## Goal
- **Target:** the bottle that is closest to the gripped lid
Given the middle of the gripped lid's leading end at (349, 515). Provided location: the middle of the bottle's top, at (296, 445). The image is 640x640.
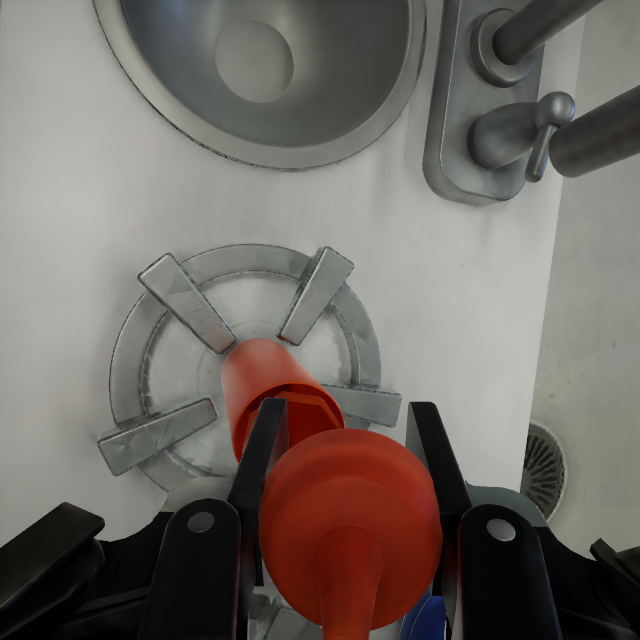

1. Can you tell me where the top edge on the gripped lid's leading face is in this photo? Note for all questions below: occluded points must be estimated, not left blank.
(349, 426)

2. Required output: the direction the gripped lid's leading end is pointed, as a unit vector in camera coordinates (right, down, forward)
[0.05, -0.06, 1.00]

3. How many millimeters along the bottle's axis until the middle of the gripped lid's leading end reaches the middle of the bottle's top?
40.4 mm

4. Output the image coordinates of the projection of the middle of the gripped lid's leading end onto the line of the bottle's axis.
(346, 515)

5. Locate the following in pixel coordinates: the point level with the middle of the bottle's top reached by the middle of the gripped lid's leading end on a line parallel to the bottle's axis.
(298, 446)

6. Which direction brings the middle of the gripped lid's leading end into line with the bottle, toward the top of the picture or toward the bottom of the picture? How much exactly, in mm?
up, 0.2 mm

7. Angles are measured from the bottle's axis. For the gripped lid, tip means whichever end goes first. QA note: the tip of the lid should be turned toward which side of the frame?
Left

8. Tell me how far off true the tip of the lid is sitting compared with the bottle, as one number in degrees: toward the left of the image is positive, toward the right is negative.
-20°

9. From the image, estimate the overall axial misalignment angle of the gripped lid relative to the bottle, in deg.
20°
